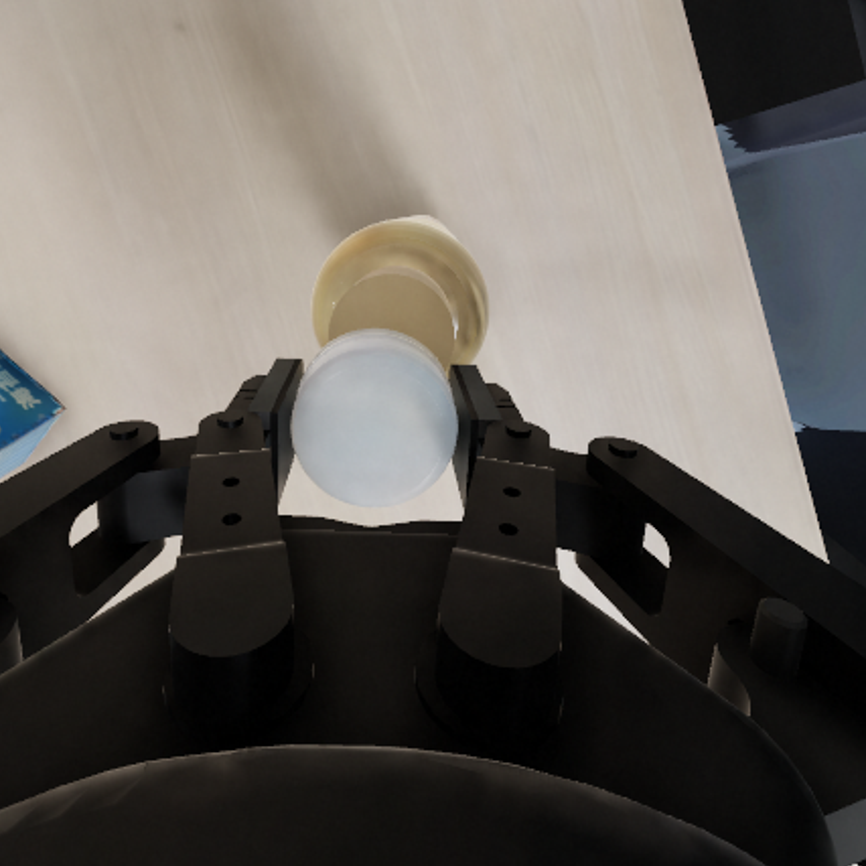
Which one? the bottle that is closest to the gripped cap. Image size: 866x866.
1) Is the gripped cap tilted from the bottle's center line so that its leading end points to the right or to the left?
left

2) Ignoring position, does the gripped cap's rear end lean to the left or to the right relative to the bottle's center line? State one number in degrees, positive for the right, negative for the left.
5

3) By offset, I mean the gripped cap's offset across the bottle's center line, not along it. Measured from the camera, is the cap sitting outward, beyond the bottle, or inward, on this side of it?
Outward

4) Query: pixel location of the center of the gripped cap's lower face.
[374, 402]

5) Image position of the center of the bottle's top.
[390, 337]

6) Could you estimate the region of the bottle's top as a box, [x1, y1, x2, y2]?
[328, 273, 455, 399]

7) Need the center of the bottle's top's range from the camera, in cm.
16.1 cm

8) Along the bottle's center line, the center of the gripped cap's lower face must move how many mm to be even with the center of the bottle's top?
Hard to tell when looking along the axis: about 4 to 21 mm. A side view would settle it.

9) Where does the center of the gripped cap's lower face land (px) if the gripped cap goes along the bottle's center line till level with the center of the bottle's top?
[377, 393]

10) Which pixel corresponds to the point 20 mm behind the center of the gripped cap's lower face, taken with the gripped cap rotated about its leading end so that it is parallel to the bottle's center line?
[366, 430]
